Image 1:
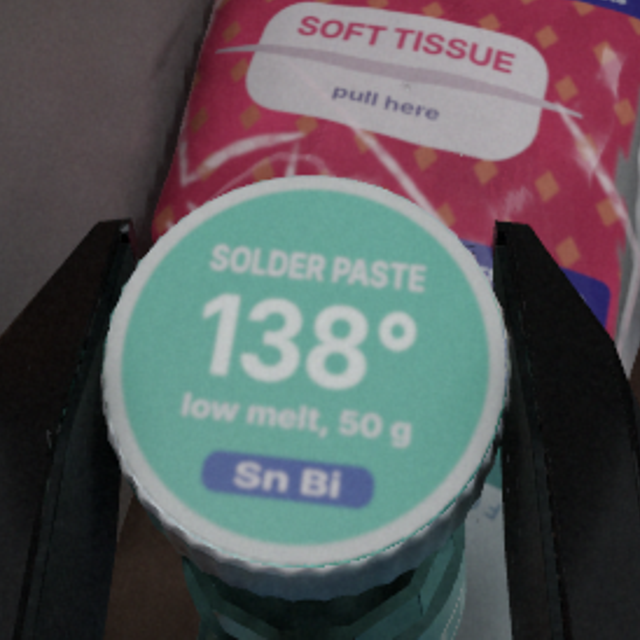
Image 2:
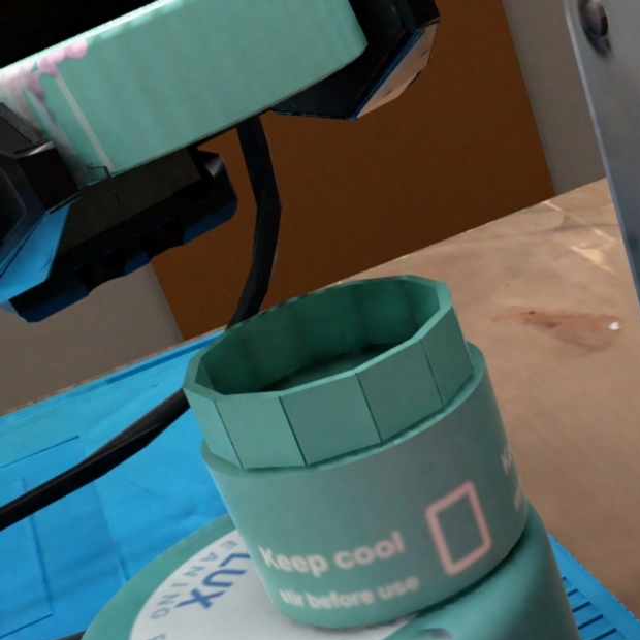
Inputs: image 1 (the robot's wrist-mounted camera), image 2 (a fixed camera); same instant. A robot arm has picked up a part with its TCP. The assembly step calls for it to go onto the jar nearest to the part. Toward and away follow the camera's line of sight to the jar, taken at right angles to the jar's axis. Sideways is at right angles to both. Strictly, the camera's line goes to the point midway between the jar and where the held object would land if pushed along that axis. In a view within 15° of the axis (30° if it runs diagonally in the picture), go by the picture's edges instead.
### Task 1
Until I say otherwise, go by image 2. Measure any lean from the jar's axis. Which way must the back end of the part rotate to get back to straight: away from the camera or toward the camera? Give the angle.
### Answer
Toward the camera, 5°
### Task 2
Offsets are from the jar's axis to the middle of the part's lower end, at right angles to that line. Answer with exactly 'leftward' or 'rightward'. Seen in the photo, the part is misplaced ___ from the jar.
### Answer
leftward
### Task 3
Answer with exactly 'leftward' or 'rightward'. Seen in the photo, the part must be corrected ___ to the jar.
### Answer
rightward
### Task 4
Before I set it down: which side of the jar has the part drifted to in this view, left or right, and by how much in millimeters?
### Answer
Left, 3.0 millimeters
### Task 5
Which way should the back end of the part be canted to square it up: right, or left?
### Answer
It should be canted right.
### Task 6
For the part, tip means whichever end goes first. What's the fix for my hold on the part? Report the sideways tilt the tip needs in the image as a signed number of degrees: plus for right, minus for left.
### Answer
-7°
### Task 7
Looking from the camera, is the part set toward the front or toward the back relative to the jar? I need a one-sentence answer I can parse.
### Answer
It is set toward the front.
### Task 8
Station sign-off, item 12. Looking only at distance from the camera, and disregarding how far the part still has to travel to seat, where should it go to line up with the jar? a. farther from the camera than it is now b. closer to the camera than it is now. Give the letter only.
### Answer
a
